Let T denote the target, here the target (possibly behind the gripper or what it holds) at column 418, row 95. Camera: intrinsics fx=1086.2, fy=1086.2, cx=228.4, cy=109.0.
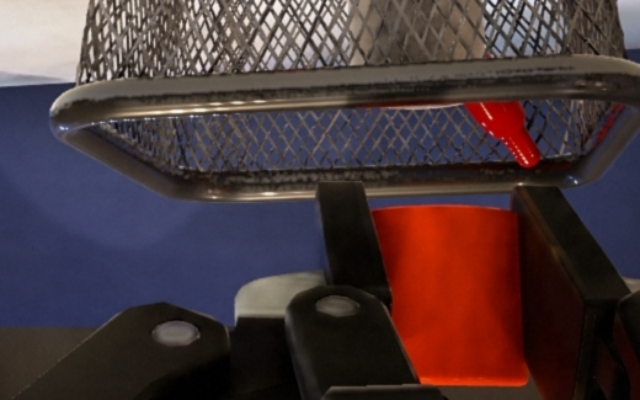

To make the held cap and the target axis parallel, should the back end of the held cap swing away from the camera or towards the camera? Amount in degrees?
2 degrees away
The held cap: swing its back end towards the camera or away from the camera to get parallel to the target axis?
Away
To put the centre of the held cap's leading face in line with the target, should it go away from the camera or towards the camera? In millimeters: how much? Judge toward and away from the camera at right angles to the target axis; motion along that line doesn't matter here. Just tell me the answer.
16.9 mm away
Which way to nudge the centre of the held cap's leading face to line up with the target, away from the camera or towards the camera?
Away
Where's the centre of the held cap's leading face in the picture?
[431, 218]
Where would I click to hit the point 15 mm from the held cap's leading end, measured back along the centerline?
[434, 315]
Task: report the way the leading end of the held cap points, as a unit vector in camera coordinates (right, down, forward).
[0.01, -0.97, 0.24]
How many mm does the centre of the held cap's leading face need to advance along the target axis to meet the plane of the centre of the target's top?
23.5 mm
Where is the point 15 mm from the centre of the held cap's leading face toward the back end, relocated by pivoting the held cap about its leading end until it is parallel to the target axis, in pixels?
[436, 315]
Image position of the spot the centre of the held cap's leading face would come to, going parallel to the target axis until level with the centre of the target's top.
[425, 72]
